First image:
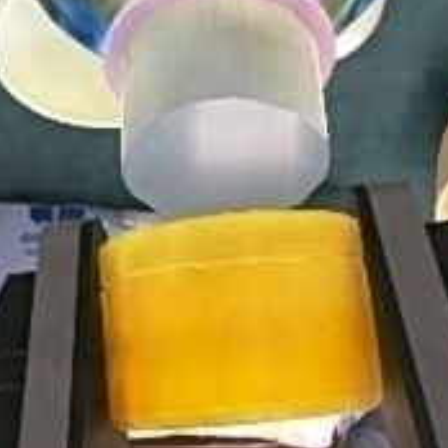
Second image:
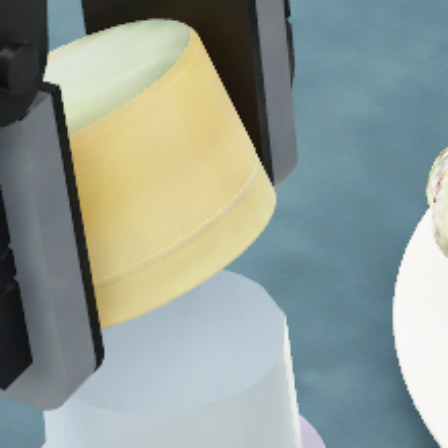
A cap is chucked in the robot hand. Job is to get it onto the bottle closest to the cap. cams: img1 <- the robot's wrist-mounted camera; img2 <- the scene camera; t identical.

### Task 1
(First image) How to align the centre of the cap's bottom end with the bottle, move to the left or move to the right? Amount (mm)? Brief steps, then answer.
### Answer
Leading end at (227, 238), bottle at (225, 168)
Gap along the axis ≈ 9.4 mm
Pushed straight on, it lands at (223, 178)
Its miss has a component of 2.5 px to the left
Scale that way ≈ 7.65 px/mm
Offset = 2.5 / 7.65 = 0.3 mm
Answer: 0.3 mm right
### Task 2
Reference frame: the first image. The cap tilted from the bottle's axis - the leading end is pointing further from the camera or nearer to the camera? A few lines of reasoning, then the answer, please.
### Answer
If it were straight, the cap would be seen about 58° from end-on
It's seen about 80° from end-on
Its back end leans 80 - 58 = 22° further from the camera, so its leading end points nearer to the camera
Answer: nearer
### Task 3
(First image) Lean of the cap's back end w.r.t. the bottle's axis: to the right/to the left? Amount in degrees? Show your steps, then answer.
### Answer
Leading end at (227, 238)
20 mm back along its center line: (248, 408)
If it were straight, that would be at (239, 396)
The difference has a component of 7.6 px to the right
At about 8.98 px/mm, that's 7.6 / 8.98 = 0.8 mm
Its back end leans asin(0.8 / 20) = 2° that way, so its leading end points to the left
Answer: 2° right
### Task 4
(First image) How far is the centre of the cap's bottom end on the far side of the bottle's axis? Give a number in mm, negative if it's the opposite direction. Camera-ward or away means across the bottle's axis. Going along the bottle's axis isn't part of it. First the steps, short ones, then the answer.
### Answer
The first image: leading end at (227, 238), bottle at (225, 168)
The second image: leading end at (139, 258), bottle at (162, 336)
Let g be the gap along the axis, d the offset away from the first image's camera, and s the offset to the right in the first image
s ≈ -0.3 mm
In the first image it looks 8.7 mm out along the axis: 0.79 g + 0.61 d = 8.7
In the second image it looks -1.4 mm across the axis (right is positive): -0.75 d - 0.67 s = -1.4
Solving: g = 9.4 mm, d = 2.1 mm
Answer: 2.1
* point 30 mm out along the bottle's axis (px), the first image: (242, 394)
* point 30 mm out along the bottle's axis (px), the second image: (132, 102)
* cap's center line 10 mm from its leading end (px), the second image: (99, 179)
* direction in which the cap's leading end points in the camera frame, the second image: [0.45, 0.85, 0.27]
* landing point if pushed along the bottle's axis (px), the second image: (149, 329)
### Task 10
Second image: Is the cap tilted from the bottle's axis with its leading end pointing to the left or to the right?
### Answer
right
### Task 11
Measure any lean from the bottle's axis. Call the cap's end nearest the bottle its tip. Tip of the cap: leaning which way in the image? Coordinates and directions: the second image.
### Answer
Right
